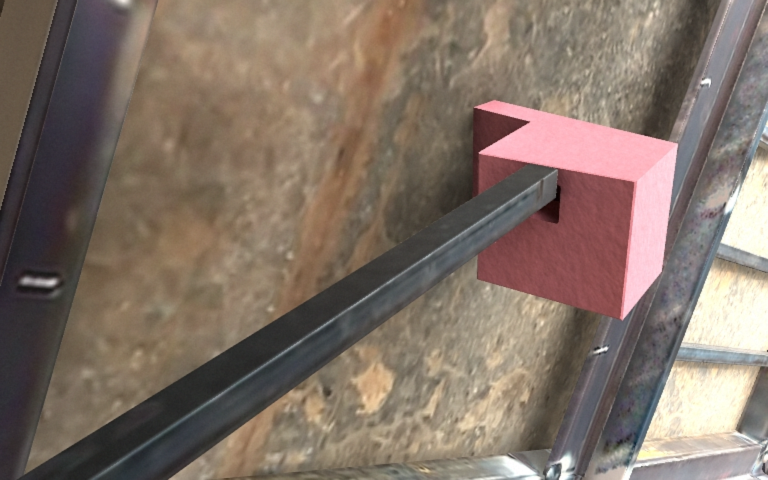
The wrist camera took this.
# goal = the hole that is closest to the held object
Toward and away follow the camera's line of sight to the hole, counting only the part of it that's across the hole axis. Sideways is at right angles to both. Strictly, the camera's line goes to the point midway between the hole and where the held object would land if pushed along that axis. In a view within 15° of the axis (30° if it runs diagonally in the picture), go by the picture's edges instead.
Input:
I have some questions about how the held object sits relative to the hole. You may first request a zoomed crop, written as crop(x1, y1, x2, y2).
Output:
crop(450, 100, 610, 260)
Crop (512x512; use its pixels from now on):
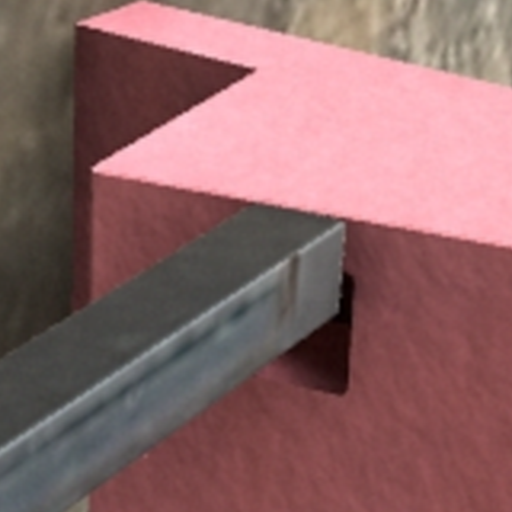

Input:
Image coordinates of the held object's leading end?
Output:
(296, 257)

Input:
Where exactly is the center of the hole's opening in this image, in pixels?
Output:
(289, 323)

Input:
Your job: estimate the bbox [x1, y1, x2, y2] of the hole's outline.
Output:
[227, 249, 354, 397]

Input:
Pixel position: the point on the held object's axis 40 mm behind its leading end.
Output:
(112, 380)

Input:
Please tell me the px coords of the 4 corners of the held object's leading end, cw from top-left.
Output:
(253, 199), (348, 218), (340, 315), (247, 294)

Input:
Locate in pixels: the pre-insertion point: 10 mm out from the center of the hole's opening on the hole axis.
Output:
(248, 354)

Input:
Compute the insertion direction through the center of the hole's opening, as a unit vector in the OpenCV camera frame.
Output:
[0.58, -0.37, 0.72]

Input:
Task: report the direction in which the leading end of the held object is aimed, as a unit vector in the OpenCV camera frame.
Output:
[0.59, -0.35, 0.72]

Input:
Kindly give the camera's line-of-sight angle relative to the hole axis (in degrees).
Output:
33 degrees

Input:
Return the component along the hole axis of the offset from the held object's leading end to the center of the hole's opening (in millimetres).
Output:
1.7 mm

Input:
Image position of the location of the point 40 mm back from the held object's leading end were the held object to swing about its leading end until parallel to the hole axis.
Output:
(116, 388)

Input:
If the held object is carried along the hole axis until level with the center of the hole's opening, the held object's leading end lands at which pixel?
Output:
(303, 252)

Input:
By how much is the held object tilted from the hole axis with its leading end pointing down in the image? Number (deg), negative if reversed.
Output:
1

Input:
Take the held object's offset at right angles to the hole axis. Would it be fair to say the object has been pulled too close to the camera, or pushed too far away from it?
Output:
pulled

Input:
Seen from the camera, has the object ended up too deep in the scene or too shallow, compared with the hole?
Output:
Too shallow

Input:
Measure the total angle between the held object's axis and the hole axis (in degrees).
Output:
1 degree
